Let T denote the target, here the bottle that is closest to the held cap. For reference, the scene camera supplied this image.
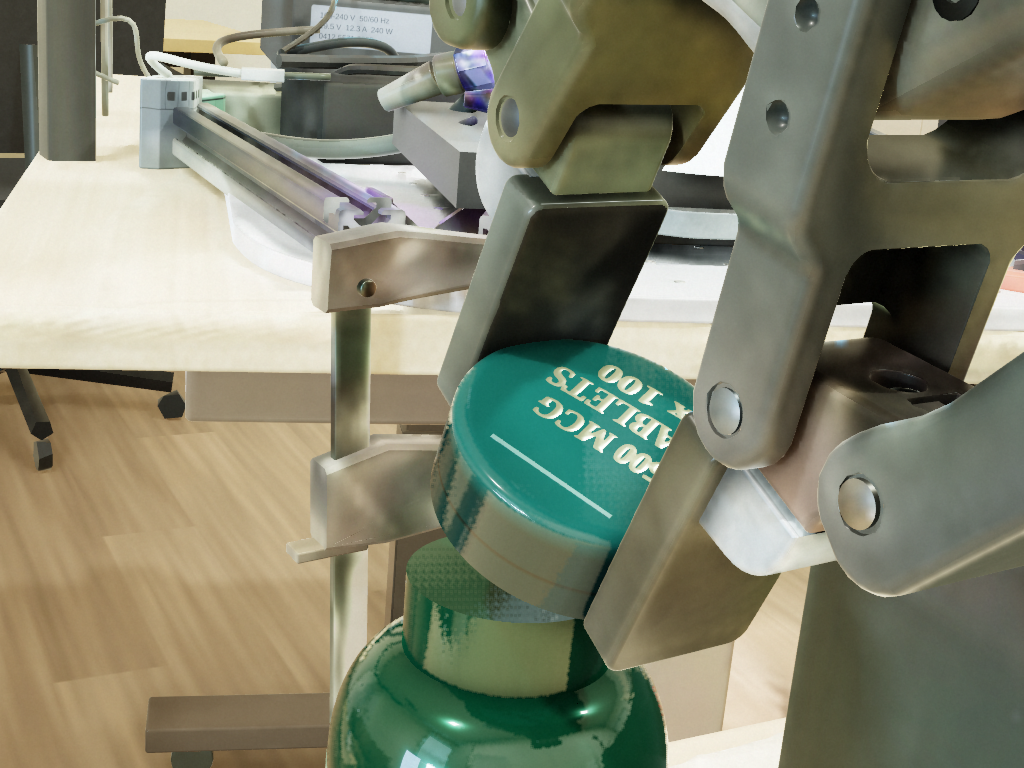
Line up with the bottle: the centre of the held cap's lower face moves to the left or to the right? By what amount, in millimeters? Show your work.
Leading end at x=575, y=509, bottle at x=513, y=573
Gap along the axis ≈ 14.1 mm
Pushed straight on, it lands at x=566, y=604
Its miss has a component of 55.4 px to the right
Scale that way ≈ 7.18 px/mm
Offset = 55.4 / 7.18 = 7.7 mm
Final answer: Left, 7.7 mm
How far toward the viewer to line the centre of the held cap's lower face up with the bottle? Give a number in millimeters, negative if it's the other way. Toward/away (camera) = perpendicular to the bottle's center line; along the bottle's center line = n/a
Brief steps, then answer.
Leading end at x=575, y=509, bottle at x=513, y=573
Gap along the axis ≈ 14.1 mm
Pushed straight on, it lands at x=566, y=604
Its miss has a component of 25.5 px toward the viewer
Scale that way ≈ 3.1 px/mm
Offset = 25.5 / 3.1 = 8.2 mm
Final answer: -8.2
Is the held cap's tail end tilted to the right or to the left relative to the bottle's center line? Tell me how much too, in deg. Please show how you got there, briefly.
Leading end at x=575, y=509
10 mm back along its center line: x=596, y=454
If it were straight, that would be at x=582, y=438
The difference has a component of 14.3 px to the right
At about 7.69 px/mm, that's 14.3 / 7.69 = 1.9 mm
Its tail end leans asin(1.9 / 10) = 11° that way, so its leading end points to the left
Final answer: Right, 11 degrees
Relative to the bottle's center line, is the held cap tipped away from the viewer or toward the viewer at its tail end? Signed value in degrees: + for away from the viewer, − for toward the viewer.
-21
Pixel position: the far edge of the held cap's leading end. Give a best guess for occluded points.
x=591, y=417
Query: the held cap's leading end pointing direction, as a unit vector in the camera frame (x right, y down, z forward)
[-0.24, 0.75, 0.61]
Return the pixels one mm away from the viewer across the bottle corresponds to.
3.0
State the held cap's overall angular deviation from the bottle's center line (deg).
24 degrees
